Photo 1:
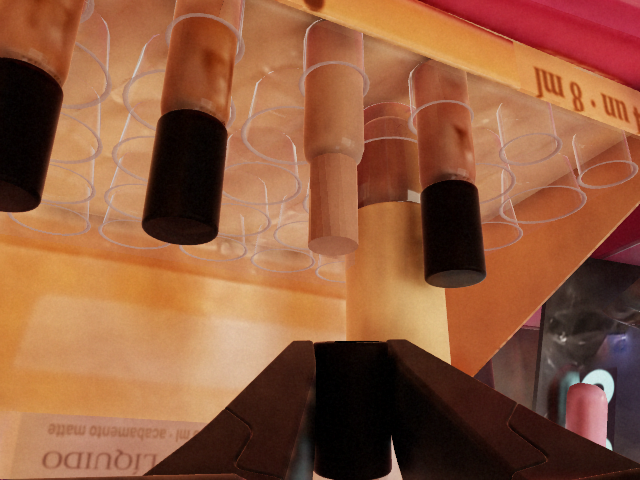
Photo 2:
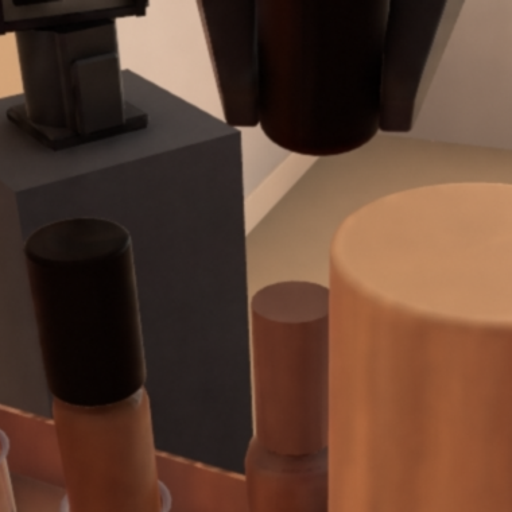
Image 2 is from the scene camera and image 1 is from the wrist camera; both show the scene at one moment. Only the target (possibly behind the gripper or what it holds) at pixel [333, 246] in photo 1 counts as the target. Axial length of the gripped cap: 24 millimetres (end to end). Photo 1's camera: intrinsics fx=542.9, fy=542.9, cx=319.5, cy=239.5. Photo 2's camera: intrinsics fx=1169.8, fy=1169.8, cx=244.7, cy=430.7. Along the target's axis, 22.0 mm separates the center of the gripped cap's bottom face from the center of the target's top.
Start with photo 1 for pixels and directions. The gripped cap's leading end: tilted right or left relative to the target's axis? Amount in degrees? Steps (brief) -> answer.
Leading end at (350, 341)
20 mm back along its center line: (352, 449)
If it were straight, that would be at (351, 452)
The difference has a component of 1.4 px right
At about 5.46 px/mm, that's 1.4 / 5.46 = 0.3 mm
Its tail end leans asin(0.3 / 20) = 1° that way, so its leading end points left
=> 1° left
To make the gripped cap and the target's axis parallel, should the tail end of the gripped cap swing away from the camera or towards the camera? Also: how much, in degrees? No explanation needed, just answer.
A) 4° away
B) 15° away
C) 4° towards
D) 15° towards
D
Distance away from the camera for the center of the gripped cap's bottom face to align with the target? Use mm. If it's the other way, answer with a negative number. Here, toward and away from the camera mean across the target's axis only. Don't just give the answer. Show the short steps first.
Photo 1: leading end at (350, 341), target at (333, 246)
Photo 2: leading end at (320, 120), target at (293, 301)
Let g be the gap along the axis, d the offset away from photo 1's camera, and s the offset to the right in photo 1
s ≈ 3.5 mm
In photo 1 it looks 18.5 mm out along the axis: 0.92 g + 0.39 d - 0.01 s = 18.5
In photo 2 it looks 21.4 mm out along the axis: 0.87 g - 0.49 d = 21.4
Solving: g = 22.1 mm, d = -4.5 mm
=> 4.5
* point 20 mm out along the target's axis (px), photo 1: (332, 336)
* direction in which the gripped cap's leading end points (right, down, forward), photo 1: [-0.01, -0.99, 0.16]
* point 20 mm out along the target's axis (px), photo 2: (291, 151)
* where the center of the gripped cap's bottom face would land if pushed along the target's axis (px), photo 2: (320, 284)
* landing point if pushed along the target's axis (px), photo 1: (349, 237)
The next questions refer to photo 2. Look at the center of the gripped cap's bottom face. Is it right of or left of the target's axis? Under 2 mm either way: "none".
right
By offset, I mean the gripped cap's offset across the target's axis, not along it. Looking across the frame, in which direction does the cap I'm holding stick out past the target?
To the right.
